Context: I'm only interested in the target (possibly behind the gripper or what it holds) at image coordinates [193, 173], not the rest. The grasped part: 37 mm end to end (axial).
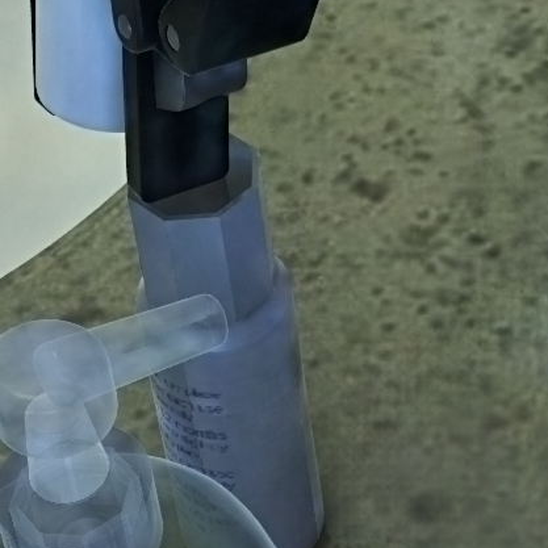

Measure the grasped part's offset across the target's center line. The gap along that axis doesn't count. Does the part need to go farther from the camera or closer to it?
Closer to the camera, by 12 mm.
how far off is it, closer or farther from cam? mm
farther, 12 mm
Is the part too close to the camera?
No.
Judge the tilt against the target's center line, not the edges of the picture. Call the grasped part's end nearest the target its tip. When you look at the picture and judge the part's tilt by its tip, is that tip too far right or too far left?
The tip is too far left.
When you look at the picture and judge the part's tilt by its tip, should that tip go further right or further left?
The tip should go further right.
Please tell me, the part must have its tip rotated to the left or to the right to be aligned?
To the right.
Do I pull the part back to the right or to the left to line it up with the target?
right
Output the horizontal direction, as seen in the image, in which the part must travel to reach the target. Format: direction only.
right
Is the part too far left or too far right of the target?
left
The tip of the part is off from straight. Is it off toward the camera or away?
toward
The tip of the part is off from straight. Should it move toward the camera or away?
away
